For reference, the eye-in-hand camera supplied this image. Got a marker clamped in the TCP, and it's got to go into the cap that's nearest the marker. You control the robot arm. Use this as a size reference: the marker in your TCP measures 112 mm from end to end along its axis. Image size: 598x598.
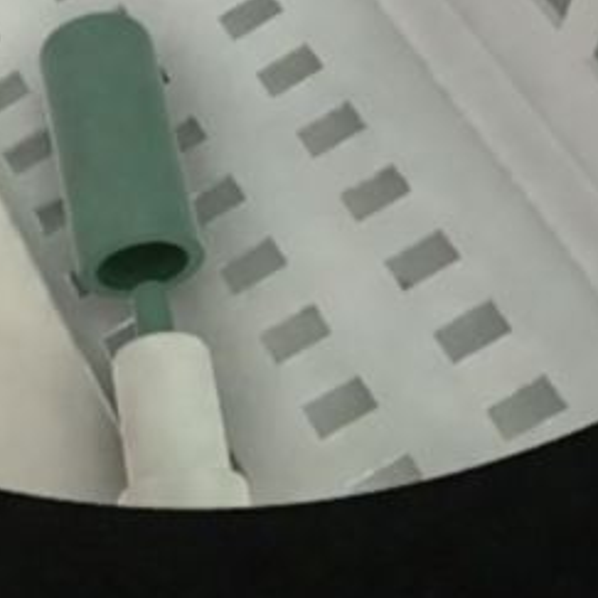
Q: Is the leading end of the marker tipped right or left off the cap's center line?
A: Right

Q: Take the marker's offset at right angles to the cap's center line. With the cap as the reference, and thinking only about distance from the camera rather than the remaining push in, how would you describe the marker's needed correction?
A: Further from the camera

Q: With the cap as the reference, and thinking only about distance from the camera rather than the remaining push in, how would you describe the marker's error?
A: Closer to the camera than the target

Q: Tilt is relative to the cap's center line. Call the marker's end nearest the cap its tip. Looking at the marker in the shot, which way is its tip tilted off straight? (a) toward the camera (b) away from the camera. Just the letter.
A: b

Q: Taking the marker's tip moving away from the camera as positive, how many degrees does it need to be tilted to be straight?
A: -3°

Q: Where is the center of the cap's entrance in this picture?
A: (142, 266)

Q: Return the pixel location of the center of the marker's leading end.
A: (148, 284)

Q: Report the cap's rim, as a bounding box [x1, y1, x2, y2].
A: [95, 241, 189, 290]

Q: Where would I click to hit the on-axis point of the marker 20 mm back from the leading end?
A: (177, 461)

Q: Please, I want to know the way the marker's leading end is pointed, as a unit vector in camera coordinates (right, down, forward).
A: [-0.12, -0.88, 0.46]

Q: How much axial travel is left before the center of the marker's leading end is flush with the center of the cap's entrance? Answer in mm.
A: 3.4 mm

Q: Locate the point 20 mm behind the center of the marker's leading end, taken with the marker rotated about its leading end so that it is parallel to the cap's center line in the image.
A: (187, 463)
